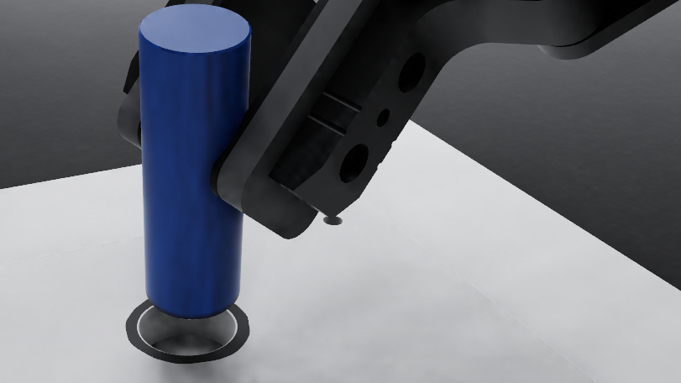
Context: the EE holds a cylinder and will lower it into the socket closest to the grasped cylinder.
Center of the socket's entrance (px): (187, 325)
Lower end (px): (192, 289)
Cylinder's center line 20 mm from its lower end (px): (193, 193)
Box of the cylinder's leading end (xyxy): [145, 258, 240, 321]
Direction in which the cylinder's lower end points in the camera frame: [-0.04, 0.83, 0.56]
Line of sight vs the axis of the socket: 55.1°
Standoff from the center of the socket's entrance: 9 mm
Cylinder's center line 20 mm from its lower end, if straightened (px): (193, 183)
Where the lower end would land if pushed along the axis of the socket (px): (192, 330)
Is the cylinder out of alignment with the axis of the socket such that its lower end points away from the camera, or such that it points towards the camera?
Away
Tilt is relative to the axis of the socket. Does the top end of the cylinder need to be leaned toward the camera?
No
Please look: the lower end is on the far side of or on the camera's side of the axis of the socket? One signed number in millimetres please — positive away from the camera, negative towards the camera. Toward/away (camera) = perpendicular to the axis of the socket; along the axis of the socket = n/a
-2
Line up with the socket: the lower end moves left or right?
Left
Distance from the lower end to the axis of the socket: 2 mm
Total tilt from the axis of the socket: 8.6°
